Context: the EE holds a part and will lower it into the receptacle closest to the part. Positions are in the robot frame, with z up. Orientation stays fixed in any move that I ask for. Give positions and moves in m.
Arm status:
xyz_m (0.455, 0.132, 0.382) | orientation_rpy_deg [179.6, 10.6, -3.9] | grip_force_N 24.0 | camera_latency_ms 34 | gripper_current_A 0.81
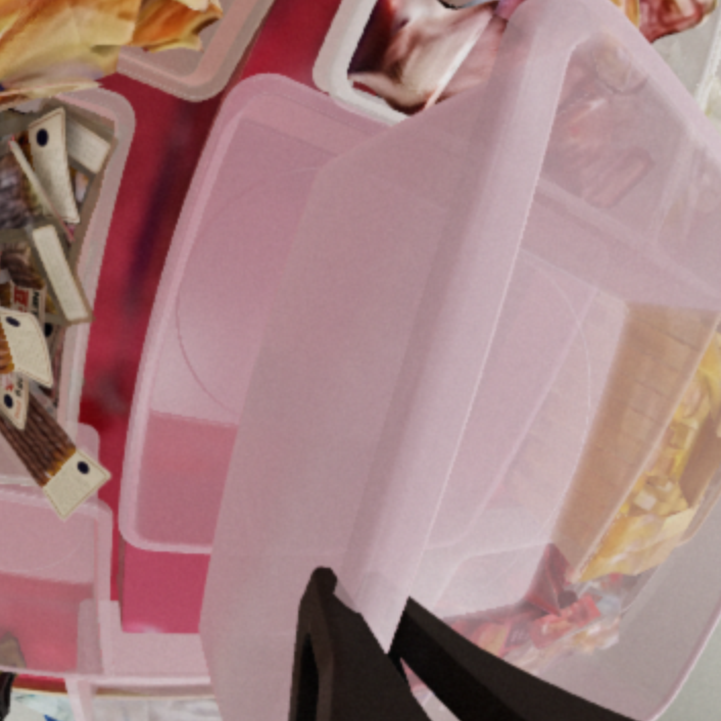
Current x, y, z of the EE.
(0.455, 0.132, 0.382)
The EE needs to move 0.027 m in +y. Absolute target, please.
(0.455, 0.159, 0.382)
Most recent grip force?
24.0 N
